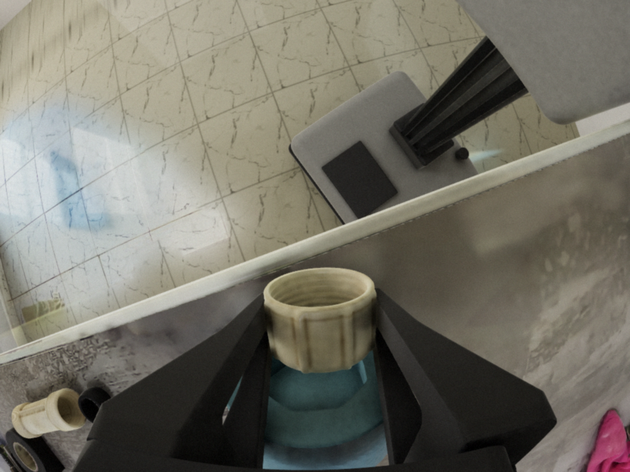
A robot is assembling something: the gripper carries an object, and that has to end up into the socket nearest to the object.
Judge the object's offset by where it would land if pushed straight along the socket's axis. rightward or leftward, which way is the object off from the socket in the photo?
rightward

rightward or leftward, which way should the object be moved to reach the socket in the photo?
leftward

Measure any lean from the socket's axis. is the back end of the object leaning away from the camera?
yes

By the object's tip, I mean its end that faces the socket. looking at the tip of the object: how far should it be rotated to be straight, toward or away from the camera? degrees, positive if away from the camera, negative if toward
+6.9°
